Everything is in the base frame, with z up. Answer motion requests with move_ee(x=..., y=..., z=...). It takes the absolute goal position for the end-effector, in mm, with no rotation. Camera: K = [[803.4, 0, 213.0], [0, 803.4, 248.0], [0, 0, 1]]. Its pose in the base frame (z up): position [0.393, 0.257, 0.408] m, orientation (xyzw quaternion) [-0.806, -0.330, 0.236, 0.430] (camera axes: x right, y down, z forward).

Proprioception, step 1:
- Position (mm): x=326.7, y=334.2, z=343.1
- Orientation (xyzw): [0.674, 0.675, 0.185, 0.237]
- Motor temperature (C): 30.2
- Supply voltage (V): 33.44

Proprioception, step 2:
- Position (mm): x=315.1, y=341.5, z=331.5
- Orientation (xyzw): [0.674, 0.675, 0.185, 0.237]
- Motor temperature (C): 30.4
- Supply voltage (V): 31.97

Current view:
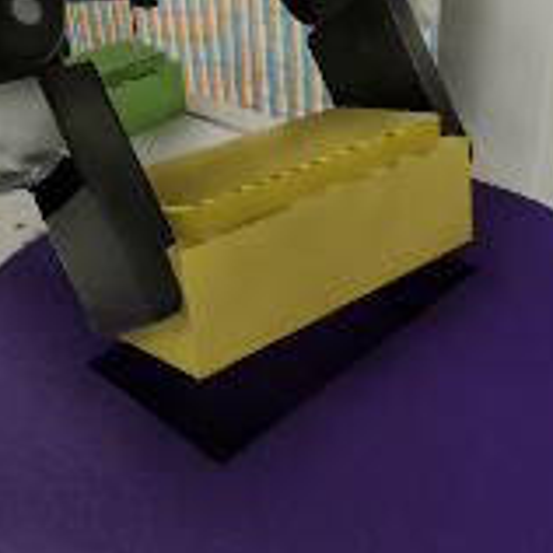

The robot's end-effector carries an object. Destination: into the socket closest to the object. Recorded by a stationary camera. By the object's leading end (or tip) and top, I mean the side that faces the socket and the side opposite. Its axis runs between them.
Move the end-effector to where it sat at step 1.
move_ee(x=326.7, y=334.2, z=343.1)
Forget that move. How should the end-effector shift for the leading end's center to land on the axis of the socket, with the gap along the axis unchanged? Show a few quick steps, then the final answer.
Now at x=315.1, y=341.5, z=331.5
Move by x=0.5, y=-0.2, z=0.0
x: 315.1 + 0.5 = 315.6
y: 341.5 - 0.2 = 341.3
z: 331.5 + 0.0 = 331.5
Answer: move_ee(x=315.6, y=341.3, z=331.5)
